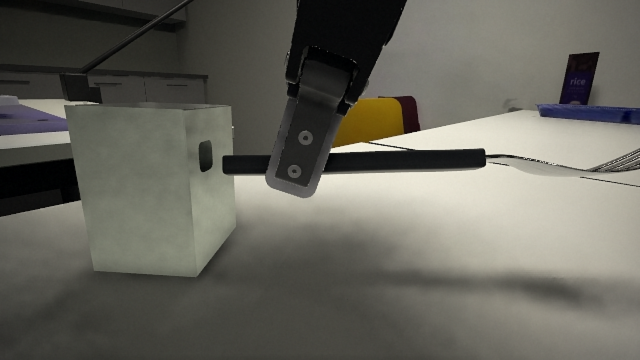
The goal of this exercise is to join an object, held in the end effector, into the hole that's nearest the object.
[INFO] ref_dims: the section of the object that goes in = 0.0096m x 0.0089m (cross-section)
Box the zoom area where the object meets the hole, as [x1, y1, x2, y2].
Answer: [160, 100, 270, 210]
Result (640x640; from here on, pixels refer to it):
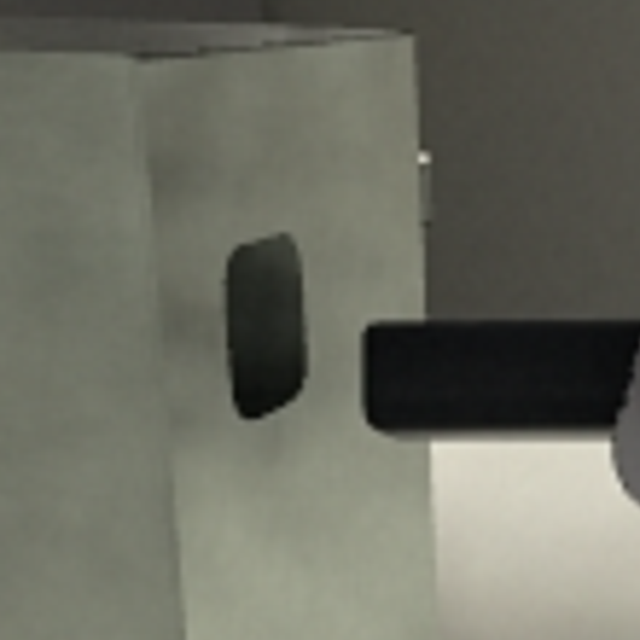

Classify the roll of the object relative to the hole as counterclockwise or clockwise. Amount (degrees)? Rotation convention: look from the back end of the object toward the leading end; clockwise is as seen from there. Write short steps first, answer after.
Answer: Across its leading end, its midline runs from [377, 438] to [379, 328]
Matched to the hole, that would run from [384, 436] to [372, 328]
So it's rolled about 21° clockwise
So: Clockwise, 21°

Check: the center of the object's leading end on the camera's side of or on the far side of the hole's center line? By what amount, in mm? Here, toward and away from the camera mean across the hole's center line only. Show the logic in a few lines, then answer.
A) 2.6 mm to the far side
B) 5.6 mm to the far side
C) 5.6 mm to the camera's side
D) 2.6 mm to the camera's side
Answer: Leading end at [378, 383], hole at [267, 326]
Gap along the axis ≈ 6.4 mm
Pushed straight in, it lands at [296, 379]
Its miss has a component of 30.5 px away from the camera
Scale that way ≈ 5.41 px/mm
Offset = 30.5 / 5.41 = 5.6 mm
So: B

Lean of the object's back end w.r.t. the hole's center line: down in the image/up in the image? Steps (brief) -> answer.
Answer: Leading end at [378, 383]
10 mm back along its center line: [506, 380]
If it were straight, that would be at [506, 389]
The difference has a component of 9.0 px up in the image
At about 13.01 px/mm, that's 9.0 / 13.01 = 0.7 mm
Its back end leans asin(0.7 / 10) = 4° that way, so its leading end points down in the image
So: Up

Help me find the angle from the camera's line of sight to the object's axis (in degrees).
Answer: 70°

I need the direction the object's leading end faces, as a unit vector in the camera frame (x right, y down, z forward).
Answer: [-1.00, 0.02, 0.05]

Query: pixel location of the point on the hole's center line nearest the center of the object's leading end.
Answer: [353, 330]
